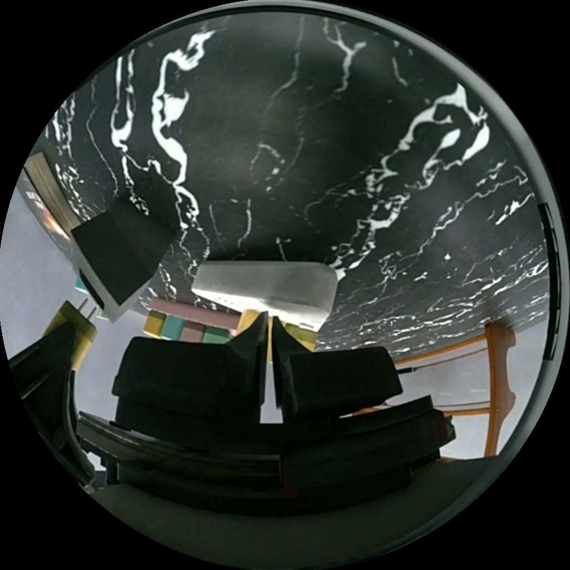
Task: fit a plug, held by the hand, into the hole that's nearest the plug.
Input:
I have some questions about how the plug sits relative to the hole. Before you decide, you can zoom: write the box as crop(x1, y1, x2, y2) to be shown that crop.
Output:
crop(30, 220, 140, 330)
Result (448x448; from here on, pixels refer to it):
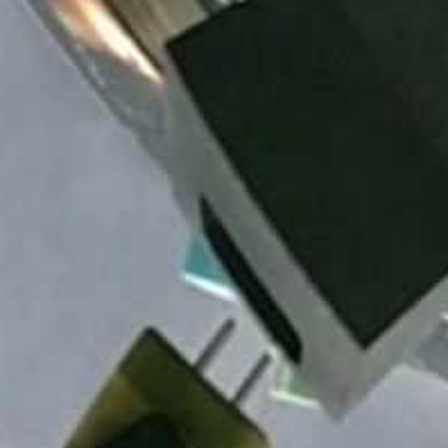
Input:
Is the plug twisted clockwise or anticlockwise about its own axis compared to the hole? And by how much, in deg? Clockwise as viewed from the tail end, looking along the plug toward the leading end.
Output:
anticlockwise, 6°
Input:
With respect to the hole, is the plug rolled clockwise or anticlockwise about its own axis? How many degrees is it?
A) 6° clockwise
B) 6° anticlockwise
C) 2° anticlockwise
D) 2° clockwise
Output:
B
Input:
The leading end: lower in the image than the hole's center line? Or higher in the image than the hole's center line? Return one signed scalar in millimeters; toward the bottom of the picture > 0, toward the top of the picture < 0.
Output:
10.2
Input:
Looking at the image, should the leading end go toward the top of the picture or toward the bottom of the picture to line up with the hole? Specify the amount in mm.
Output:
up, 10.2 mm
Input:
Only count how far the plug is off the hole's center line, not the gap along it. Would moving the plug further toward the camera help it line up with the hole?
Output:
Yes
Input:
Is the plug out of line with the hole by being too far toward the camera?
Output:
No
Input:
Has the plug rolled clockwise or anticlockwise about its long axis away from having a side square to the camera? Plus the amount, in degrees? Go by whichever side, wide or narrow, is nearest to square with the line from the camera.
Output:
anticlockwise, 17°
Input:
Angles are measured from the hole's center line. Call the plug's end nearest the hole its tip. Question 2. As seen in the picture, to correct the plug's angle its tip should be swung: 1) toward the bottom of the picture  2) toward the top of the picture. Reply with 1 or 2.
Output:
1
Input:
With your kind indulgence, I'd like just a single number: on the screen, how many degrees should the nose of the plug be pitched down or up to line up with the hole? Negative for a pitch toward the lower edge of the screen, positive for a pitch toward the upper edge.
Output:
-10°
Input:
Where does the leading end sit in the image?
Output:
[252, 338]
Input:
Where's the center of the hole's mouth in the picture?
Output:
[247, 283]
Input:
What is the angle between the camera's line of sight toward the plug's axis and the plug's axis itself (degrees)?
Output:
80°
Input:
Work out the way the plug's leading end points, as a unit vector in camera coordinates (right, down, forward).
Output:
[0.19, -0.69, 0.69]
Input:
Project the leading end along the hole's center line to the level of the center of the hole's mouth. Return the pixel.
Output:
[264, 326]
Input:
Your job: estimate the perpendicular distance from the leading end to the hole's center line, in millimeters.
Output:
15.4 mm
